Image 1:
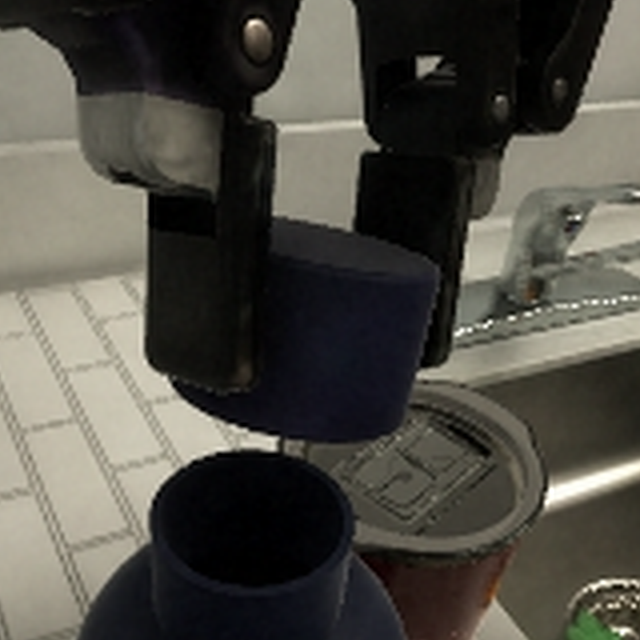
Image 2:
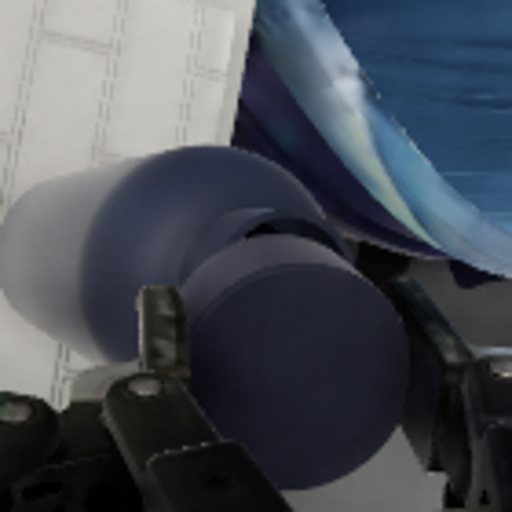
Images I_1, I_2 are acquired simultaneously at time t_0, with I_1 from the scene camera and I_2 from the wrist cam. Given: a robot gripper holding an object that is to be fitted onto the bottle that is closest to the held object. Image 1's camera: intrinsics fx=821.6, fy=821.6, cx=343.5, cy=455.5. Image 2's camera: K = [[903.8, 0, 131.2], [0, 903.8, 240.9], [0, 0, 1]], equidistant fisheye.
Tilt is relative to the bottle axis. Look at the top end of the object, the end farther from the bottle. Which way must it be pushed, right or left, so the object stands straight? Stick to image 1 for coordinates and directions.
Left
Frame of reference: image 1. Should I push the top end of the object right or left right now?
Left
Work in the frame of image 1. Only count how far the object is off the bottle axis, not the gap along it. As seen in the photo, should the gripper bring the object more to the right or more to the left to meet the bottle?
It should bring it more to the left.
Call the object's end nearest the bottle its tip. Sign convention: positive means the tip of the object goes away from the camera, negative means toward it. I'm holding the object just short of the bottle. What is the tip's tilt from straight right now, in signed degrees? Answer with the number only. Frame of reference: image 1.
-17
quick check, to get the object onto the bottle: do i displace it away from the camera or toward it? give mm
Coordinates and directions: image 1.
toward the camera, 13.6 mm
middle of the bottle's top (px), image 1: [253, 515]
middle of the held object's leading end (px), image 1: [288, 395]
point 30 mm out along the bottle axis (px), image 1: [261, 378]
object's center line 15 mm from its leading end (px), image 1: [303, 313]
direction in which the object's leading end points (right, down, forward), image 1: [-0.20, 0.90, 0.39]
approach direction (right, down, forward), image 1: [-0.11, 0.75, 0.65]
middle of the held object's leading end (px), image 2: [271, 337]
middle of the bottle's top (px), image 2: [287, 290]
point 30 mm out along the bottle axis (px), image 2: [356, 301]
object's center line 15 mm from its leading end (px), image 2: [285, 361]
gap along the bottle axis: 17.1 mm
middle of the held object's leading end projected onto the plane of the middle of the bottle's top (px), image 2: [238, 327]
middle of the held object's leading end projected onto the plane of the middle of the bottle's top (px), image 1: [282, 466]
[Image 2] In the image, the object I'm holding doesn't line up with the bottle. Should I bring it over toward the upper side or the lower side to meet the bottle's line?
upper
